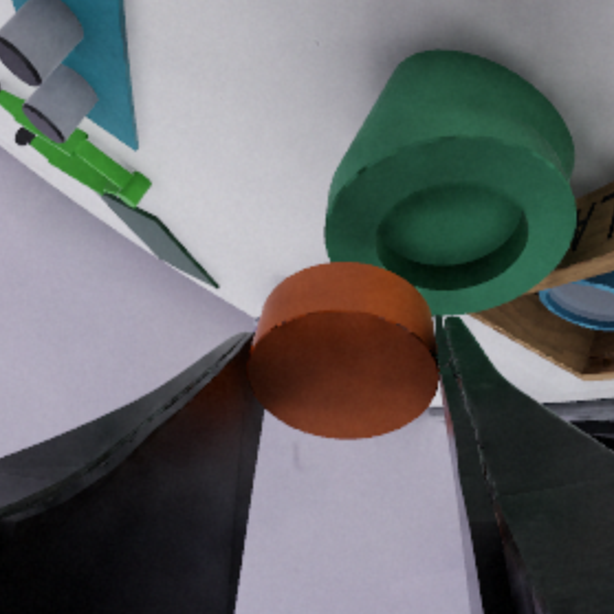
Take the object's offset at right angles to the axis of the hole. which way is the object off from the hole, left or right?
left
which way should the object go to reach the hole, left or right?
right
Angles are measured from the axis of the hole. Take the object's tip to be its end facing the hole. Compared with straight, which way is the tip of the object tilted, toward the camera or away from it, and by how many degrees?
Away from the camera, 14°
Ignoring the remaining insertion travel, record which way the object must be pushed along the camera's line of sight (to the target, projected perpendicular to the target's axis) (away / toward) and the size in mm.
Away, 3 mm
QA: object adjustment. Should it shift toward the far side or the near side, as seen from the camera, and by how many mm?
Far side, 3 mm
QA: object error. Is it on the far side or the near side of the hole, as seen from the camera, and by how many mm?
Near side, 3 mm
